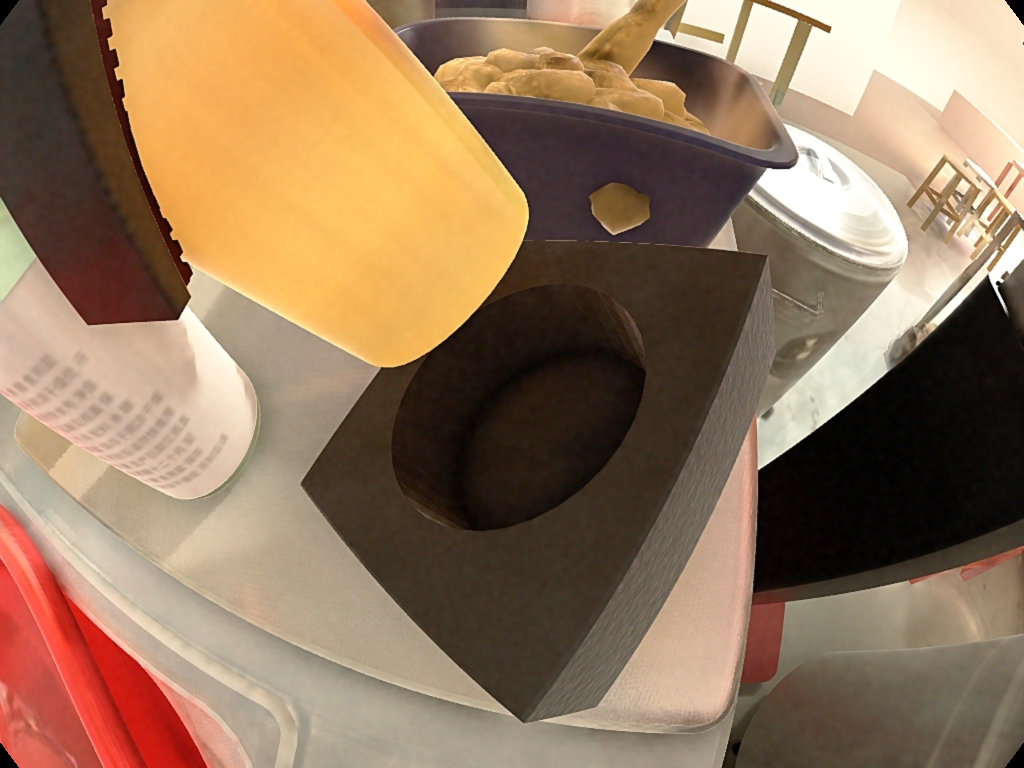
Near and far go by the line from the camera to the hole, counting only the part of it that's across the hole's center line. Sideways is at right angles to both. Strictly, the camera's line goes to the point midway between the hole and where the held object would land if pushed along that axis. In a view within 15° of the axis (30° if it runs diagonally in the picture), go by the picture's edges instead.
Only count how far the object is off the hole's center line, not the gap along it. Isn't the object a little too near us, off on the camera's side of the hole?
No
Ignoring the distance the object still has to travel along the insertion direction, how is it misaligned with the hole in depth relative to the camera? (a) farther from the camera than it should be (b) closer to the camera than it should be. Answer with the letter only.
a
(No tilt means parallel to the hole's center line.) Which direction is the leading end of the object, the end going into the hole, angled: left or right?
right
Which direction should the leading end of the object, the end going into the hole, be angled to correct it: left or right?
left
